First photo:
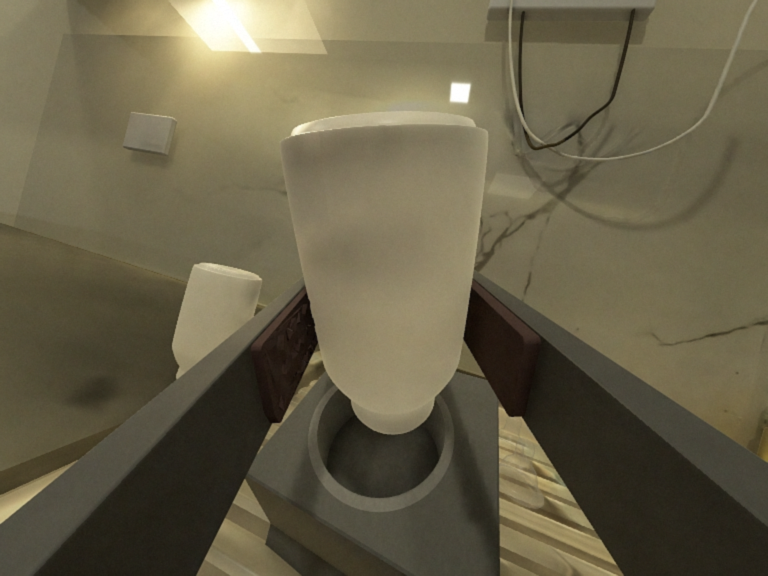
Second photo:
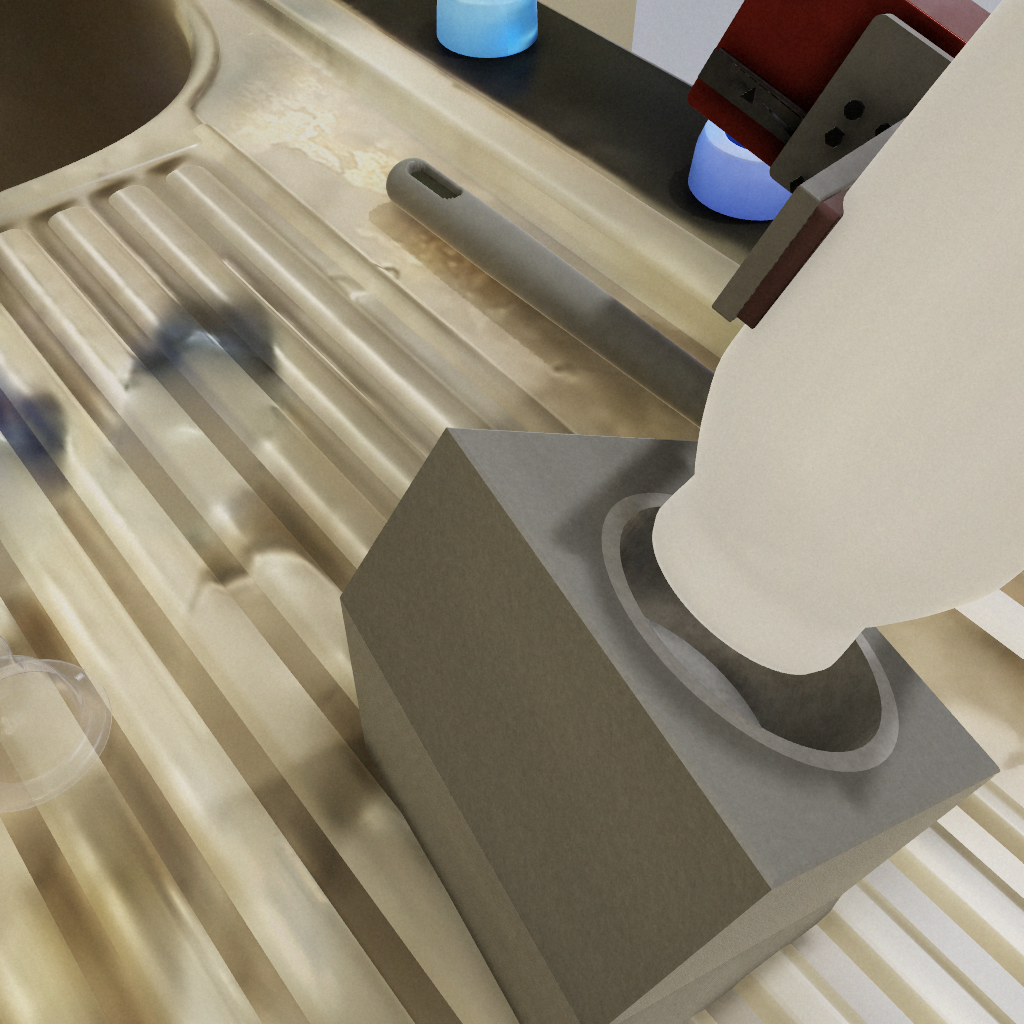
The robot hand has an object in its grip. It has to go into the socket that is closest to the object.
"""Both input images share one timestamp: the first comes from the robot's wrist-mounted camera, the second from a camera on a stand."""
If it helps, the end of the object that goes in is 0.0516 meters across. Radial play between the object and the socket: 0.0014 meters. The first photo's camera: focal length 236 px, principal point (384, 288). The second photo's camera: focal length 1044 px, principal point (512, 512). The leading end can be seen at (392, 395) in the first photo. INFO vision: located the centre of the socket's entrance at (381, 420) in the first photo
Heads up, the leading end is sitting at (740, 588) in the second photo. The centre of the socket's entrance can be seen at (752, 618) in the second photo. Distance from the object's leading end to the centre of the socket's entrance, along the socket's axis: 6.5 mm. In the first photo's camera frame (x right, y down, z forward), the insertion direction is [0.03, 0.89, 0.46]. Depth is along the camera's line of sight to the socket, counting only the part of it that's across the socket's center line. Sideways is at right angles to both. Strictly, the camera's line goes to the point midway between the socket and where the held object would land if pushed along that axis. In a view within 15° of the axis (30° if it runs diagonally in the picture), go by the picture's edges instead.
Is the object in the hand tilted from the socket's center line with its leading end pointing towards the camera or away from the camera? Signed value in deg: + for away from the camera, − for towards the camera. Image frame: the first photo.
-1
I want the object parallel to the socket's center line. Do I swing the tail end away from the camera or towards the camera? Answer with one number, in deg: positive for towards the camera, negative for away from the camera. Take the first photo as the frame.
1
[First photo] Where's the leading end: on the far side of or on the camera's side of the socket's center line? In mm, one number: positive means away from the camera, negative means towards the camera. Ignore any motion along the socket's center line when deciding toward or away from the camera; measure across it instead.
7.2
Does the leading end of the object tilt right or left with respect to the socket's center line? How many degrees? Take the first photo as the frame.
Right, 1°
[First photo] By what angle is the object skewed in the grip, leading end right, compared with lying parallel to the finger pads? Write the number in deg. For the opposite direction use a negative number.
1
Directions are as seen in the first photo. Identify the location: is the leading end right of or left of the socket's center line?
Right
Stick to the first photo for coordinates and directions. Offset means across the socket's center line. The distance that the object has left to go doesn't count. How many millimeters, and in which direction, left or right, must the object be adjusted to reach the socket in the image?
5.4 mm, left
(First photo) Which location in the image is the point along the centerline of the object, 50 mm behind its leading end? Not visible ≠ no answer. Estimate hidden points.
(388, 299)
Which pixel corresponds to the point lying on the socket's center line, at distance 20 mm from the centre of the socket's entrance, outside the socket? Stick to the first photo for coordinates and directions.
(379, 388)
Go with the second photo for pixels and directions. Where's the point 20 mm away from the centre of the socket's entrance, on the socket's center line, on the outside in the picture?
(828, 538)
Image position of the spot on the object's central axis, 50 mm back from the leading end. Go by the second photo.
(963, 355)
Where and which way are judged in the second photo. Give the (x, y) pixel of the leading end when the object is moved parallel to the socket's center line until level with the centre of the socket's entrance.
(716, 614)
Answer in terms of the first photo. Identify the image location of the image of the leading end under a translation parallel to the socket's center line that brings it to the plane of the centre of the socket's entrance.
(392, 404)
